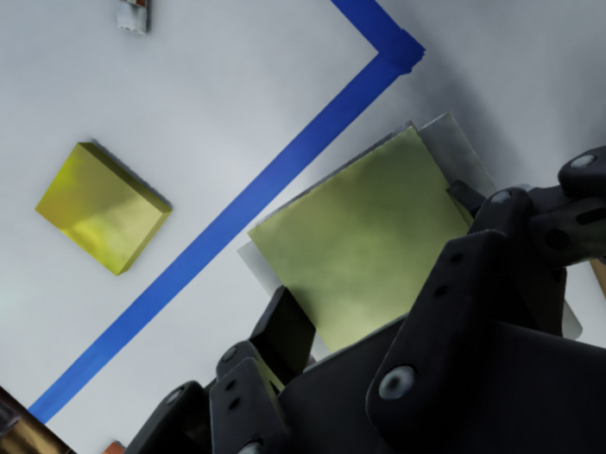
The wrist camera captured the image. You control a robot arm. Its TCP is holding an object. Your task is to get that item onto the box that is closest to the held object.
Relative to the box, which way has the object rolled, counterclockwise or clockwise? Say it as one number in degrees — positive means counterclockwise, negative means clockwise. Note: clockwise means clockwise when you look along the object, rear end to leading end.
-1

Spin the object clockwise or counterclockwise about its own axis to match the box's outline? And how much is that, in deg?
1° counterclockwise

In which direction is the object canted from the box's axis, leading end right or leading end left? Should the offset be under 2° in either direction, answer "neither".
neither

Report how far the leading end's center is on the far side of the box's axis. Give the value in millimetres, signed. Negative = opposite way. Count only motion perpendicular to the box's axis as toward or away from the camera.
-17.8

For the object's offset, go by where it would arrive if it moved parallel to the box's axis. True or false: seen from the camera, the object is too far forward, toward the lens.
True
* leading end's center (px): [380, 254]
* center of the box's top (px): [401, 290]
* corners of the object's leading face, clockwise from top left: [256, 225], [413, 124], [510, 284], [352, 366]
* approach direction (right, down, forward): [0.08, -0.18, 0.98]
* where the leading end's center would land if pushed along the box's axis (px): [381, 251]
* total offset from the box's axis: 19.9 mm
